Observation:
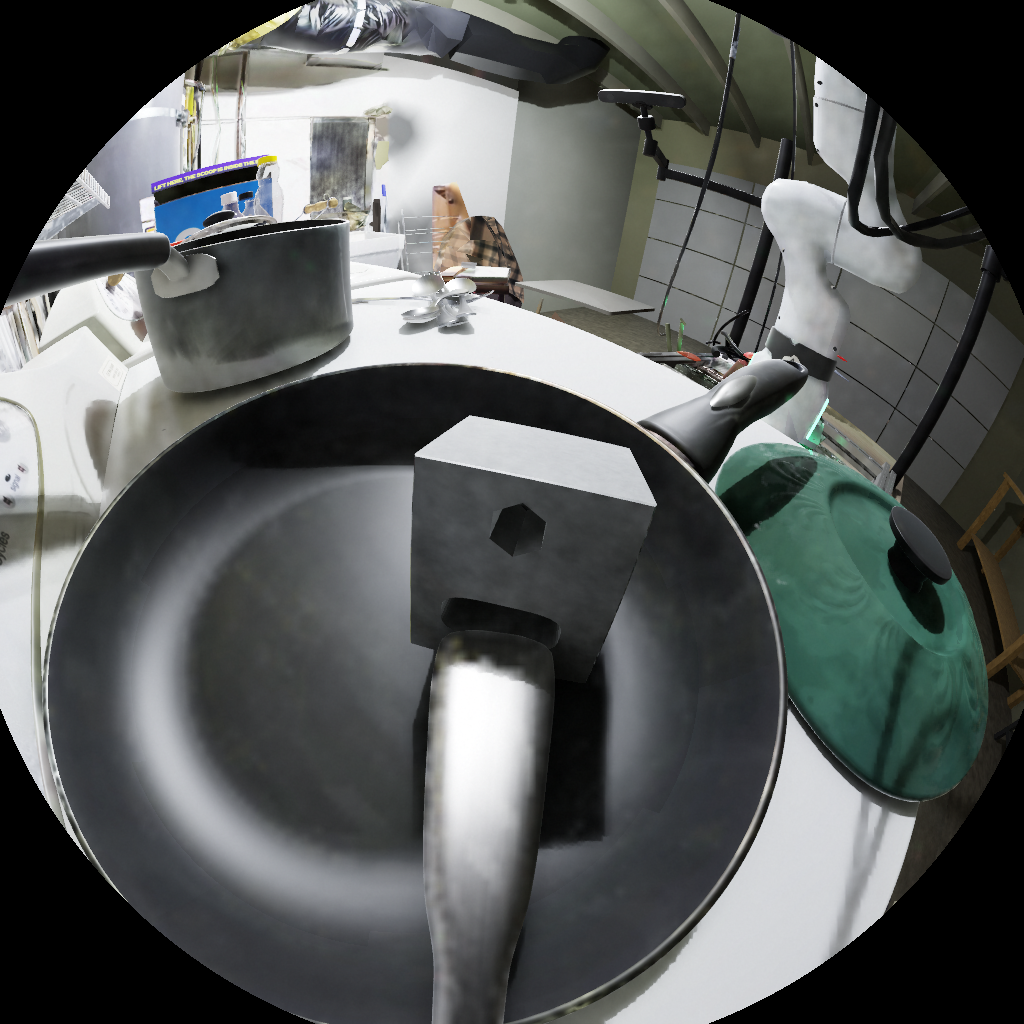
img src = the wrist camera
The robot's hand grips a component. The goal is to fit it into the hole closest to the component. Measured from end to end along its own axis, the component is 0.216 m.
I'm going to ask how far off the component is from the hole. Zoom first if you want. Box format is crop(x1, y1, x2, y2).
crop(260, 514, 770, 1024)
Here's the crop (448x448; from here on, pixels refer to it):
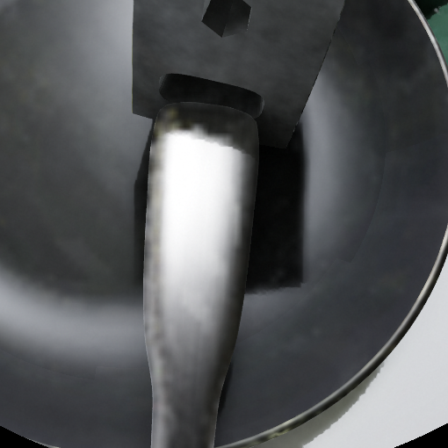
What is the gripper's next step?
Tilt the component's tail end 8° left and 3° toward the camera, pivoting on its leading end. Move the component 2.3 mm toward the camera. Then push it straight in.
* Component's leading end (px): (208,107)
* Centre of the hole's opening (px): (210,97)
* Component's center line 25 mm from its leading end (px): (200,203)
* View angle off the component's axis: 49°
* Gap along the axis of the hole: 0.8 mm
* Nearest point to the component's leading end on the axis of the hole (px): (209,100)
